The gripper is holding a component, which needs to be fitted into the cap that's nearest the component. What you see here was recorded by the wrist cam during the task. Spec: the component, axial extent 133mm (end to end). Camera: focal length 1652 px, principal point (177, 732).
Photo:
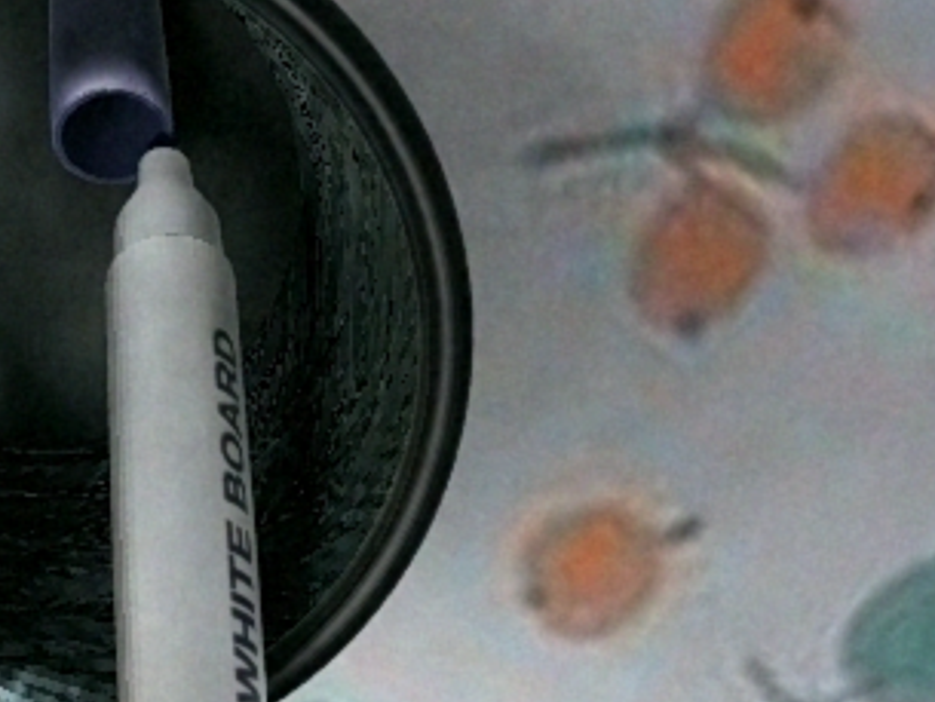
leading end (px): (162, 136)
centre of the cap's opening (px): (112, 137)
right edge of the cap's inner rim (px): (165, 133)
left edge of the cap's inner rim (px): (60, 141)
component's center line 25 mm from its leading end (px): (169, 276)
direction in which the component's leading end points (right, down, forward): [-0.04, -0.86, 0.51]
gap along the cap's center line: 3.8 mm
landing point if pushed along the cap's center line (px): (160, 115)
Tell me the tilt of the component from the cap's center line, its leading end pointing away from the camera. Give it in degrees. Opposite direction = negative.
1.4
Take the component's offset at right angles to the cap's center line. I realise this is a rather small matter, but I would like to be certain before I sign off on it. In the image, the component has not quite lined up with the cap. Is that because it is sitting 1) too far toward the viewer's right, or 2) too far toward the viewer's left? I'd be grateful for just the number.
1
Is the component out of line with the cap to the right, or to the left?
right
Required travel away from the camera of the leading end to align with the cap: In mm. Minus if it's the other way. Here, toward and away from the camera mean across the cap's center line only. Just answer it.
2.9
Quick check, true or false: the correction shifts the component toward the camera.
False
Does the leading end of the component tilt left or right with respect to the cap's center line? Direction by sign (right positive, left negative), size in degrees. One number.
1.2
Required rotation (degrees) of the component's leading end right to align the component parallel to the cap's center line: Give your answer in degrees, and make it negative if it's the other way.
-1.2
